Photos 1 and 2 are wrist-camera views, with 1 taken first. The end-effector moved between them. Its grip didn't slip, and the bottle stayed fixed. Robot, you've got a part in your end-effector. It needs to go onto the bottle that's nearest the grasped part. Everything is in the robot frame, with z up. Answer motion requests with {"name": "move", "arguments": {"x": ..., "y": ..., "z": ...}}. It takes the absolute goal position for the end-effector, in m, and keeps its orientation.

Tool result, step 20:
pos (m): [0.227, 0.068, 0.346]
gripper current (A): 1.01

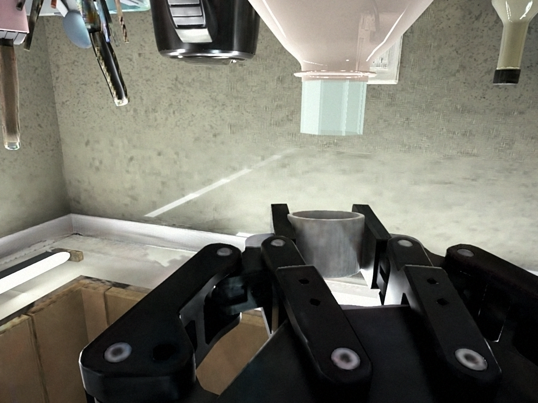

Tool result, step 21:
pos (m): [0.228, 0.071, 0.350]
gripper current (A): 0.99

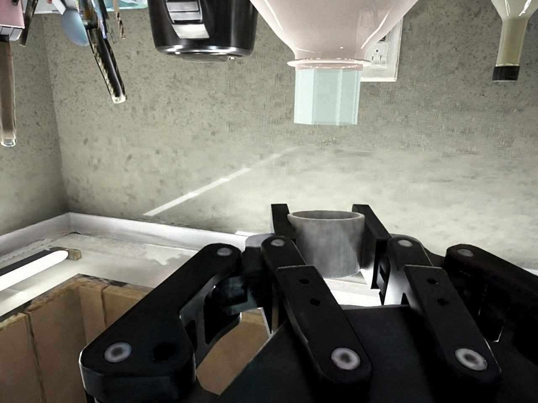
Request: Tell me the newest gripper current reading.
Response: 0.99 A

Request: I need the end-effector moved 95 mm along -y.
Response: {"name": "move", "arguments": {"x": 0.228, "y": -0.024, "z": 0.350}}

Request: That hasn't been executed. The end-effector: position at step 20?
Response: [0.227, 0.068, 0.346]
